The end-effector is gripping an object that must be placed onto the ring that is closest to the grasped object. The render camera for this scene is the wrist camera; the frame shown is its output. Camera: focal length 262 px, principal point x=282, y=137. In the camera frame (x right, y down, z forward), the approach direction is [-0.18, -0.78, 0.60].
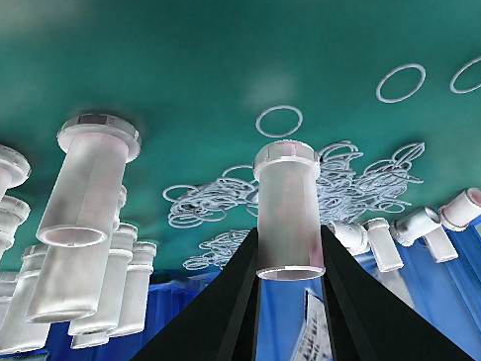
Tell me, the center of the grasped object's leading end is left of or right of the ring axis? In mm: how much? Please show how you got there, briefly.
Leading end at x=286, y=155, ring at x=279, y=123
Gap along the axis ≈ 19.1 mm
Pushed straight on, it lands at x=279, y=125
Its miss has a component of 1.0 px left
Scale that way ≈ 1.95 px/mm
Offset = 1.0 / 1.95 = 0.5 mm
Answer: 0.5 mm left
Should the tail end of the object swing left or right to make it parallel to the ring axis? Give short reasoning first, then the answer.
Leading end at x=286, y=155
50 mm back along its center line: x=290, y=273
If it were straight, that would be at x=313, y=270
The difference has a component of 22.6 px left
At about 2.81 px/mm, that's 22.6 / 2.81 = 8.0 mm
Its tail end leans asin(8.0 / 50) = 9° that way, so its leading end points right
Answer: Right
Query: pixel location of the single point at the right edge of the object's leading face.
x=314, y=153
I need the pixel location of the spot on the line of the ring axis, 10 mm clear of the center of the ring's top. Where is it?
x=283, y=138
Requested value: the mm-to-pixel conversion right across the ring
2.0
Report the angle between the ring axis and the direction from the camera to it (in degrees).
50
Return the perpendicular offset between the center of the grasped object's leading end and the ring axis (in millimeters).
1.7
